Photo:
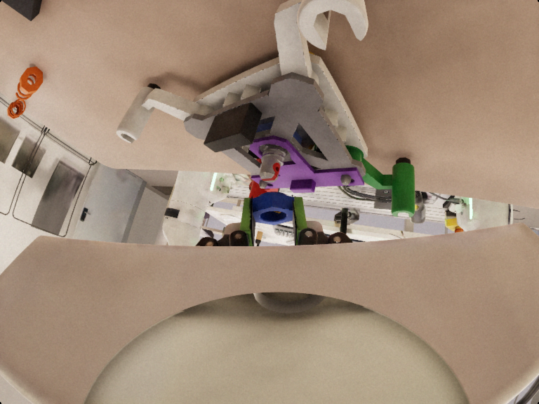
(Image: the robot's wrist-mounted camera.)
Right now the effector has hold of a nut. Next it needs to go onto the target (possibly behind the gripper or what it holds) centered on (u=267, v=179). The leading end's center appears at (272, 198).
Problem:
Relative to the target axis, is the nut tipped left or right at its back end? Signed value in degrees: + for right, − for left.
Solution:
13.8
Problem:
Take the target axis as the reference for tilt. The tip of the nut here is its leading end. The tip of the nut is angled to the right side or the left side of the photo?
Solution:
It is angled to the left side.
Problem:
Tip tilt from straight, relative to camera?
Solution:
9.9° away from the camera.
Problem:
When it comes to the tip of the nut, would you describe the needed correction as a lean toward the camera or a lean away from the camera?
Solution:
Toward
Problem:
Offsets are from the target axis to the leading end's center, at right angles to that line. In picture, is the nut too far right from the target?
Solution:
Yes
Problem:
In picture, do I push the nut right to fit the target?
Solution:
No
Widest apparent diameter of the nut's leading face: 34 px
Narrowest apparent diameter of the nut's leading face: 15 px
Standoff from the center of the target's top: 15.4 mm
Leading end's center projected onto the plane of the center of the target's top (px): (276, 182)
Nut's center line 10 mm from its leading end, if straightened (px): (269, 210)
